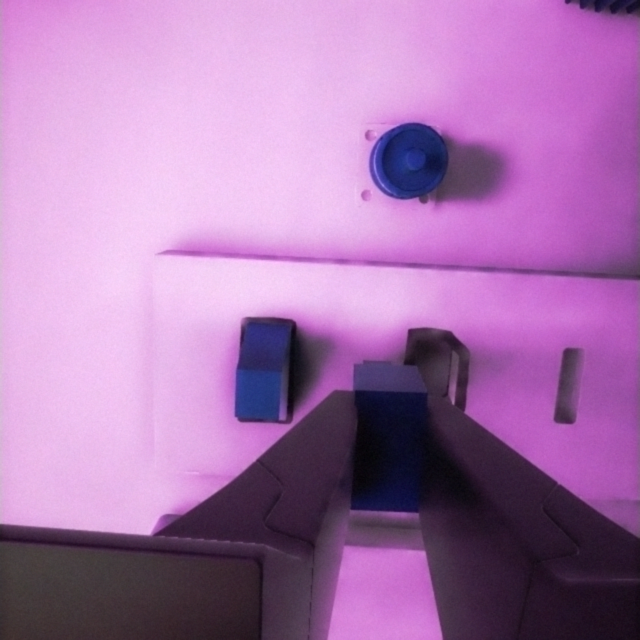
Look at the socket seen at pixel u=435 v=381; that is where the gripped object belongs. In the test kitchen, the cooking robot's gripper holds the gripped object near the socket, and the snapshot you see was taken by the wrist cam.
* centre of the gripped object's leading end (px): (379, 399)
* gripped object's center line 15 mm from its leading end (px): (384, 426)
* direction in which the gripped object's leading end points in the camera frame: [0.04, -0.20, 0.98]

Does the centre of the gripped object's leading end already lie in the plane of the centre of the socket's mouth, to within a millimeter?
no
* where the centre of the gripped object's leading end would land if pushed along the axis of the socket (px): (377, 387)
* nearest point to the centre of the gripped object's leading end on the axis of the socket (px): (440, 393)
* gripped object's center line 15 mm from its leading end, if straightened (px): (384, 427)

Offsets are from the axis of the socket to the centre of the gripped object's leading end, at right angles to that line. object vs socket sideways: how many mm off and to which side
12 mm, left

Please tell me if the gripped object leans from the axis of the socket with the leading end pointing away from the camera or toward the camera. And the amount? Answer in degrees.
1° away

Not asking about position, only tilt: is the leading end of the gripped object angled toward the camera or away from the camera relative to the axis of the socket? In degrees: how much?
1° away
